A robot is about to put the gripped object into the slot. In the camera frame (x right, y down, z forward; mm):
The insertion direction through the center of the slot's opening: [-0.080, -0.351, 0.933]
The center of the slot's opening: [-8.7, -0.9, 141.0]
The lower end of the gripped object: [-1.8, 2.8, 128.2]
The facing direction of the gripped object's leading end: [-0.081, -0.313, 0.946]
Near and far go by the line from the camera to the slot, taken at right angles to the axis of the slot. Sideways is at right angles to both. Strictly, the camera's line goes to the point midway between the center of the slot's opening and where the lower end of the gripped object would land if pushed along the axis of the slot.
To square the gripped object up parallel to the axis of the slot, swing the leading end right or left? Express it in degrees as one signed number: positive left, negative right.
-0.3

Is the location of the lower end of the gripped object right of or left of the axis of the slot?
Right

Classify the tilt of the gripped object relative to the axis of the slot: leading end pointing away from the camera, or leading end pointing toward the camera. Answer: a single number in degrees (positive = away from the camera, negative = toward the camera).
2.3

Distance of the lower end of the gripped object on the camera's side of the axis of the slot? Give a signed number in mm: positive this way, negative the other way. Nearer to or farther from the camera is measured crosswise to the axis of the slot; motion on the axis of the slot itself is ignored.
0.5
